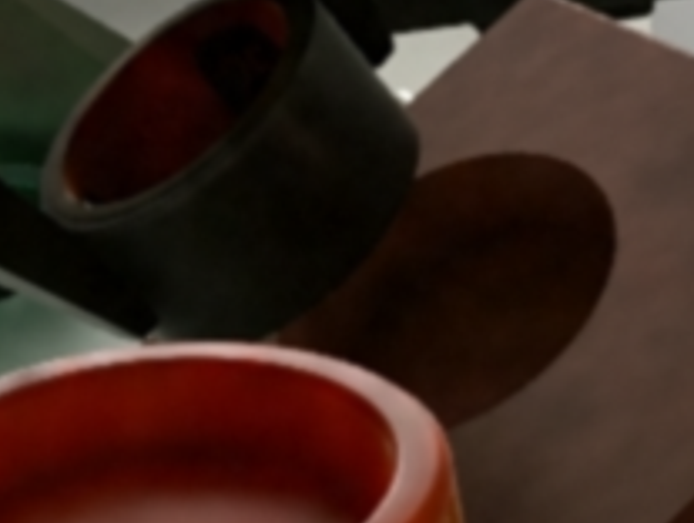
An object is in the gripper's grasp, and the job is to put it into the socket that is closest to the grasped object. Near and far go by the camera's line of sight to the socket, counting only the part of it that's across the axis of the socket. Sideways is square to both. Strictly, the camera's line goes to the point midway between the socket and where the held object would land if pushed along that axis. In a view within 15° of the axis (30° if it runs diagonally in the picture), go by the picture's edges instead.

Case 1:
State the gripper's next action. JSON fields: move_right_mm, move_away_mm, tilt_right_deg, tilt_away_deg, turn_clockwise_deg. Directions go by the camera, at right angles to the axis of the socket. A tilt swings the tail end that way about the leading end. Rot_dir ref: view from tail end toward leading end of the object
{"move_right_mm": 12.9, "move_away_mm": -14.7, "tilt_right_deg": 6, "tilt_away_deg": -6, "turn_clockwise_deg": 0}
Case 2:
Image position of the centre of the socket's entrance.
(441, 290)
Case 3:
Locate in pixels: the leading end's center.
(283, 225)
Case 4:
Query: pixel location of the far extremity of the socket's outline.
(376, 200)
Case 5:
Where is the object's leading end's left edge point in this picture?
(152, 333)
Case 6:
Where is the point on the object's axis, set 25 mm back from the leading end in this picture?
(172, 101)
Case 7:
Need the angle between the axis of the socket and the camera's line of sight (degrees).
52°
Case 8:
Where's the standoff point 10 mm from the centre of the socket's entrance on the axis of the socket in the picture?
(409, 241)
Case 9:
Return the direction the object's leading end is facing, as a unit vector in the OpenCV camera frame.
[0.57, 0.67, 0.47]
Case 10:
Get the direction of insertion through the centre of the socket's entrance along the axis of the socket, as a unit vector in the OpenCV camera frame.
[0.45, 0.70, 0.55]
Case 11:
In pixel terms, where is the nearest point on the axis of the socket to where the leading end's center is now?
(397, 224)
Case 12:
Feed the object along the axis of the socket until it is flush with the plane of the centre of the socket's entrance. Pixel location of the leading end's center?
(328, 289)
